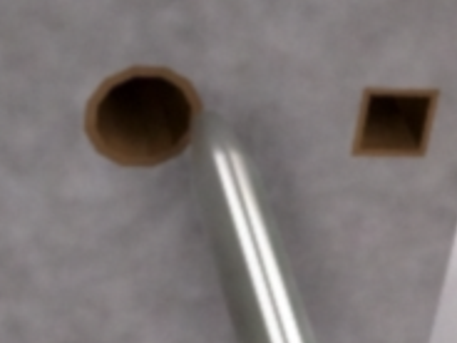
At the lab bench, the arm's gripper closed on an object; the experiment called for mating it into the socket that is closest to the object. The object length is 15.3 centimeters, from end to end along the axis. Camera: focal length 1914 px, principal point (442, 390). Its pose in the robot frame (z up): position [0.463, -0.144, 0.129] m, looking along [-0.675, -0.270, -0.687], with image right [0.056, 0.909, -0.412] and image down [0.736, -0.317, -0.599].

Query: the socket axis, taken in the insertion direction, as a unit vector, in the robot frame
[-0.97, -0.24, 0.00]
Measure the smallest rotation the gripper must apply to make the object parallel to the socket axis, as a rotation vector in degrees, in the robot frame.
[2, -9, 3]
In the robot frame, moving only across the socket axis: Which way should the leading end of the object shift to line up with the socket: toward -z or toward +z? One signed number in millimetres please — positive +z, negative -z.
1.1
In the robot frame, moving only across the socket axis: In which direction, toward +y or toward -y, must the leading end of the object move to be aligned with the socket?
-y
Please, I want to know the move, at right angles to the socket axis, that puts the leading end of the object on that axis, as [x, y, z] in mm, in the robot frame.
[1.0, -4.0, 1.1]
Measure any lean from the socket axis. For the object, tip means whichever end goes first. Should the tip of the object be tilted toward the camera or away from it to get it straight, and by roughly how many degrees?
Away from the camera, 10°
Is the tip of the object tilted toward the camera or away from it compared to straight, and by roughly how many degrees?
Toward the camera, 10°
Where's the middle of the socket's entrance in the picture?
(143, 117)
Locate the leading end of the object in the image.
(206, 122)
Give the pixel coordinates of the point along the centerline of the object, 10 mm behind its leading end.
(237, 218)
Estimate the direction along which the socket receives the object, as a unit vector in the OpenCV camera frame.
[-0.27, -0.64, 0.72]
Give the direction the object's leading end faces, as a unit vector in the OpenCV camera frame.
[-0.28, -0.75, 0.59]
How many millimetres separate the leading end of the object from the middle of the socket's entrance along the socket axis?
3.0 mm
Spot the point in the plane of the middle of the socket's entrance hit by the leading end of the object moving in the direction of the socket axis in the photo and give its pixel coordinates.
(199, 100)
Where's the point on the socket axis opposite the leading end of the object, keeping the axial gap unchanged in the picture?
(150, 139)
